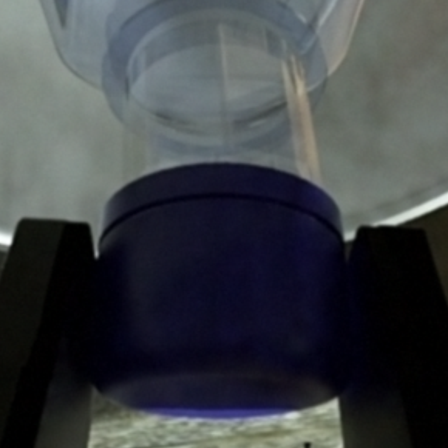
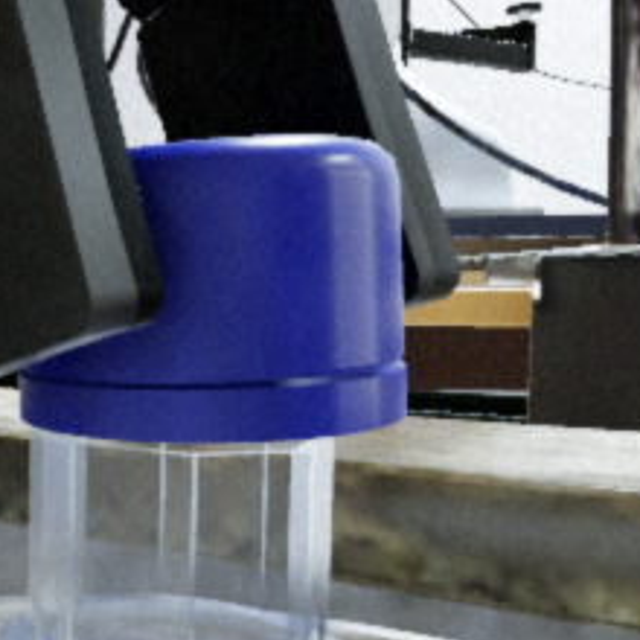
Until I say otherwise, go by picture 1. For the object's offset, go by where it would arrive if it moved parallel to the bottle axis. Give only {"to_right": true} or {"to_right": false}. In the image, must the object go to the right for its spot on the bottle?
{"to_right": true}
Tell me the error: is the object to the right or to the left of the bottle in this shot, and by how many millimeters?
To the left, 0.6 millimeters
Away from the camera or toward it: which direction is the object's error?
Away from the camera.
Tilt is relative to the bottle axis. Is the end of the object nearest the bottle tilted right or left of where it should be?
right
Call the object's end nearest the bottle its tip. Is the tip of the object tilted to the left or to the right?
The tip is tilted to the right.
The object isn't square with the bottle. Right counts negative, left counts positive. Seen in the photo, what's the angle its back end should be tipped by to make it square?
-3°
